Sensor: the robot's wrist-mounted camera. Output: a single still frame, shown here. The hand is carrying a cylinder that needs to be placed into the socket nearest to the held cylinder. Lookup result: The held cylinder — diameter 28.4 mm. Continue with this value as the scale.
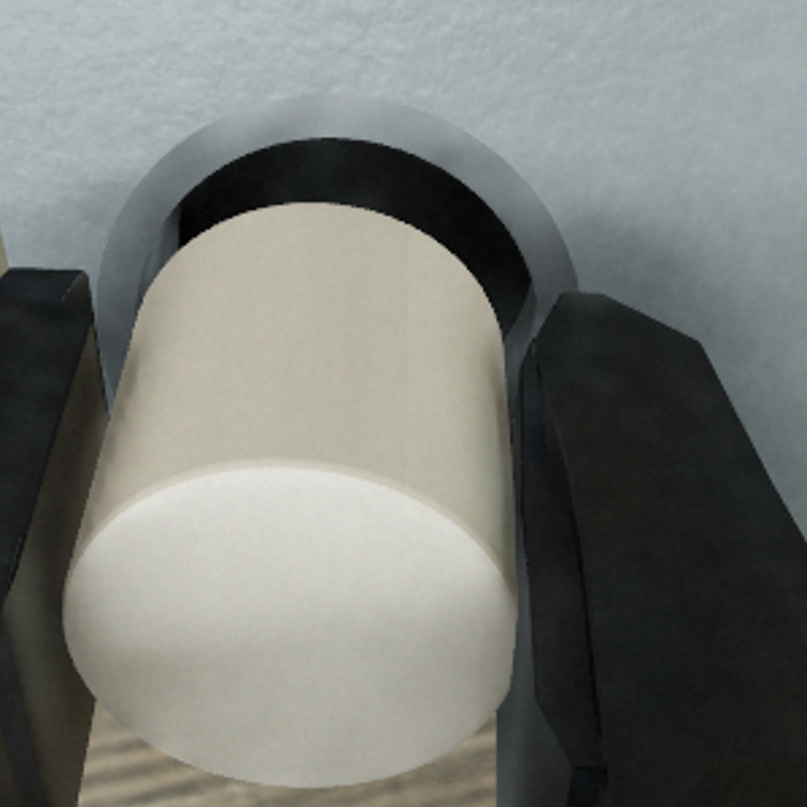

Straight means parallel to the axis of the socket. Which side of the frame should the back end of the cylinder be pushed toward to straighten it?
Left
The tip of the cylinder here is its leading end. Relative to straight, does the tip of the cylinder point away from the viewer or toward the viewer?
toward
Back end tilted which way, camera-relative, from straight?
Away from the camera.
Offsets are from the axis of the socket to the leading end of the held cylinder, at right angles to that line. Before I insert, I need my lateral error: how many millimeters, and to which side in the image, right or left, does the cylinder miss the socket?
0.8 mm, left
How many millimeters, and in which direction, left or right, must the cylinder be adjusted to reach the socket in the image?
0.8 mm, right
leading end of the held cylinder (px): (317, 360)
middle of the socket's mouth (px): (334, 334)
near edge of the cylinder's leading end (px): (358, 203)
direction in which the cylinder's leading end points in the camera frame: [0.08, -0.62, 0.78]
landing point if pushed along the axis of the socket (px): (323, 335)
